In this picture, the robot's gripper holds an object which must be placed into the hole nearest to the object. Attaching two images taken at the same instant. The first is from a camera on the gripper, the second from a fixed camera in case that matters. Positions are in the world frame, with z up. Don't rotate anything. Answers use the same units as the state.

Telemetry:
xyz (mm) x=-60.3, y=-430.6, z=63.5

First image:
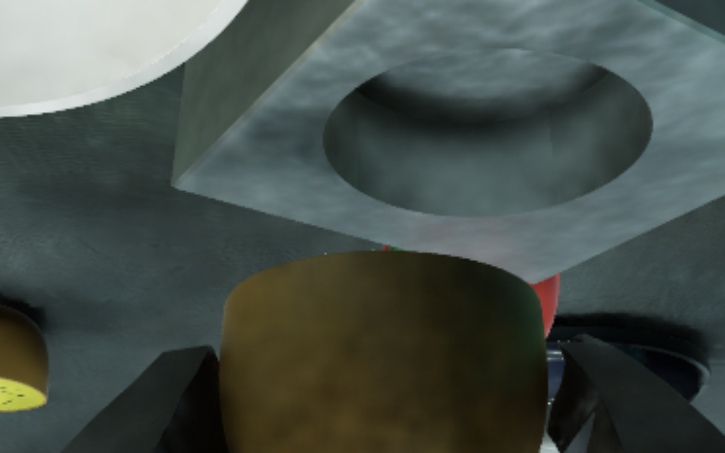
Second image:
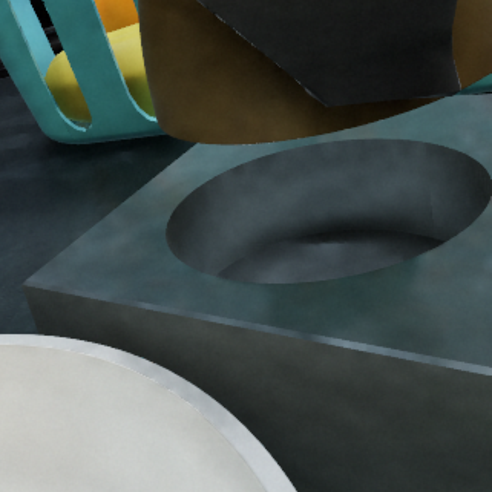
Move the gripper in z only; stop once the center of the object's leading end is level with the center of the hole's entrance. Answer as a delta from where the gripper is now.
x=0.0, y=0.0, z=-26.5
